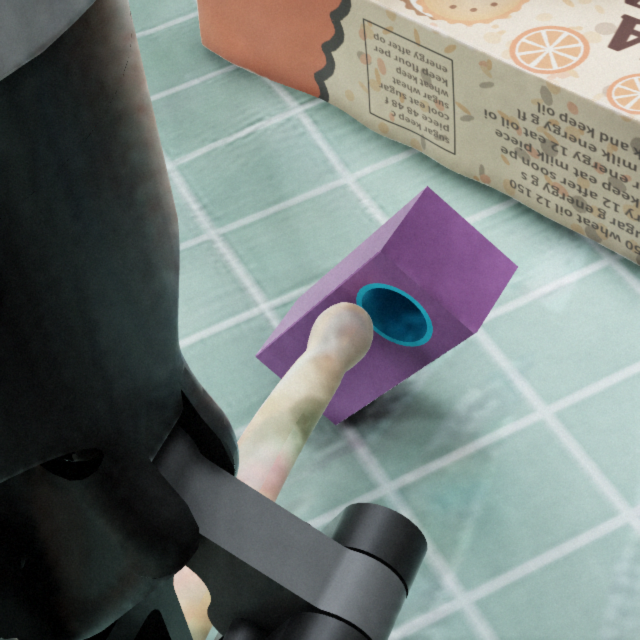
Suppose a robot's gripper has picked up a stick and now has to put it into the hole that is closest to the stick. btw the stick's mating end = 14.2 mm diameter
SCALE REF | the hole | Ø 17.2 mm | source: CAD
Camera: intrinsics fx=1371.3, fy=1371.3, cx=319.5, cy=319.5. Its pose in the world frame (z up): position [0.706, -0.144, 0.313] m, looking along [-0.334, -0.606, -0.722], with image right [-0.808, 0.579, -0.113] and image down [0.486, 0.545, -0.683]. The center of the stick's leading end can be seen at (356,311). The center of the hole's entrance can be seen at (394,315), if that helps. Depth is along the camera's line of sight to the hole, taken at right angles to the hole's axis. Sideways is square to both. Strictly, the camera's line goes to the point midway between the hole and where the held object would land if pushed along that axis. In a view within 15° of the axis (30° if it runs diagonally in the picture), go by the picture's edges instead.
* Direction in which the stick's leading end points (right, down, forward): [0.39, -0.68, 0.62]
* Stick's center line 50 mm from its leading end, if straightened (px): (247,464)
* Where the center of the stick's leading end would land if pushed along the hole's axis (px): (360,305)

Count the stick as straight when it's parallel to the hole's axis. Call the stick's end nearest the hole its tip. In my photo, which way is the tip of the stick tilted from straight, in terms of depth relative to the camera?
Away from the camera

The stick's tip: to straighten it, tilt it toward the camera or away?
Toward, by 5°.

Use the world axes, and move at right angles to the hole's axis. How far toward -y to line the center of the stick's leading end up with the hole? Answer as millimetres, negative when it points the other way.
-8.3

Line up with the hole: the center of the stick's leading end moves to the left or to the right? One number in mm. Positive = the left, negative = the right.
-7.9

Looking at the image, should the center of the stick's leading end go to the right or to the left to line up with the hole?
Right

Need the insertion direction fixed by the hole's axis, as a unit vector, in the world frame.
[-0.91, -0.42, 0.00]

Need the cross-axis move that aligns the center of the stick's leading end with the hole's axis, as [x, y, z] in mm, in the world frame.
[-3.8, 8.3, 0.3]

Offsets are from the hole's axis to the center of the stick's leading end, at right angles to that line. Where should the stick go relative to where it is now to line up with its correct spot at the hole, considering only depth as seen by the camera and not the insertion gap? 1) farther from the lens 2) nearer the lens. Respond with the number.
2

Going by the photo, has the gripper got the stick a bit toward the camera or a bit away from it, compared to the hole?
A bit away from the camera, 4.5 mm.

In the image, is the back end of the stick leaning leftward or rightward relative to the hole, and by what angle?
Rightward, 5°

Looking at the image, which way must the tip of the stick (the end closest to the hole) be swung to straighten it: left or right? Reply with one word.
right
